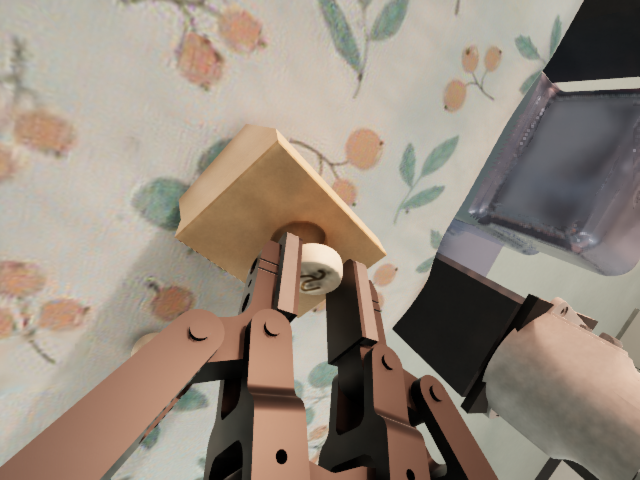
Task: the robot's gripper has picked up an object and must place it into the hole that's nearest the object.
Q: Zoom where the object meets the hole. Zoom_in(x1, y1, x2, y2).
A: zoom_in(240, 170, 400, 330)
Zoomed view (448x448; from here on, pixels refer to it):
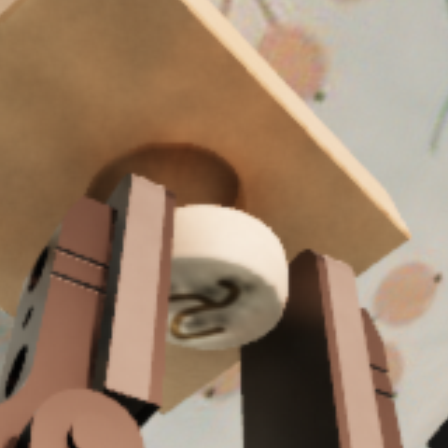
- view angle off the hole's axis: 36 degrees
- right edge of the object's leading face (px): [285, 251]
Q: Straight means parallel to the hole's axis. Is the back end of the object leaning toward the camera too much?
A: No
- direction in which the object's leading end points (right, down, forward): [0.05, -0.73, 0.68]
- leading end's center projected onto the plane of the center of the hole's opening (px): [196, 206]
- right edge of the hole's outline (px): [245, 194]
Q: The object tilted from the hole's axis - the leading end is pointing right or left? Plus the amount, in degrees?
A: right, 14 degrees
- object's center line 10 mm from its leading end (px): [203, 307]
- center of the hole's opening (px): [164, 212]
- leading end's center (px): [208, 253]
